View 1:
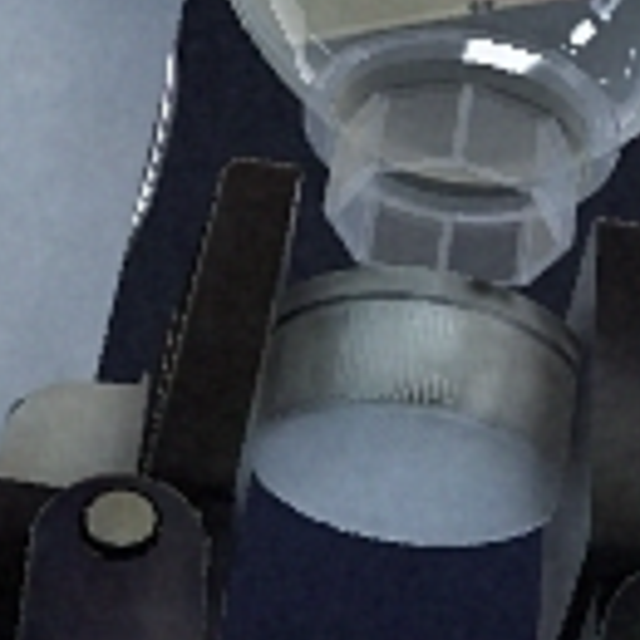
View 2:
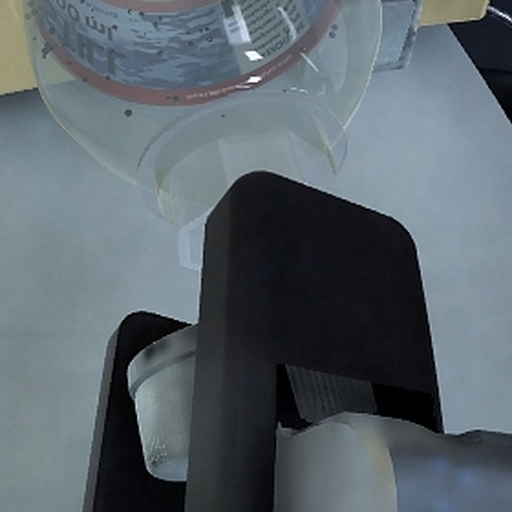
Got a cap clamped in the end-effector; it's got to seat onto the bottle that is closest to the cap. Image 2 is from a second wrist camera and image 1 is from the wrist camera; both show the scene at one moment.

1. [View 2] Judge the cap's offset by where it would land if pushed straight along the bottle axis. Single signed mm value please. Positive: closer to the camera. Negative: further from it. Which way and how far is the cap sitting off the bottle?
2.3

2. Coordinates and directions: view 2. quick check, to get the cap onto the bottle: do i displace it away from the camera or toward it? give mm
away from the camera, 2.3 mm

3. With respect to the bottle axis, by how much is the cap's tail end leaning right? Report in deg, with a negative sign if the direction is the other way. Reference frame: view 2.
0

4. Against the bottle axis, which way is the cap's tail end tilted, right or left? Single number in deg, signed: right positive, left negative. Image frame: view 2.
0
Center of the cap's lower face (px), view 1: (423, 353)
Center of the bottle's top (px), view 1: (447, 227)
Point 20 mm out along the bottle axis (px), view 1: (421, 417)
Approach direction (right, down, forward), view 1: [0.13, -0.82, 0.56]
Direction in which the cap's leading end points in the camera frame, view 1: [0.13, -0.82, 0.56]
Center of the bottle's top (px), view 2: (261, 236)
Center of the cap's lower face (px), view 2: (251, 356)
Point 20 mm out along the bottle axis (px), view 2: (297, 380)
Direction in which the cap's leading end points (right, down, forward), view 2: [-0.17, -0.78, 0.60]
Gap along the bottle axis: 16.4 mm
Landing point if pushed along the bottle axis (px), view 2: (224, 236)
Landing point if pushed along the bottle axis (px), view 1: (445, 197)

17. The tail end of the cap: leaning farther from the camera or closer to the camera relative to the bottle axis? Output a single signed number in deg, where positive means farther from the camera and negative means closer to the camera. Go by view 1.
0
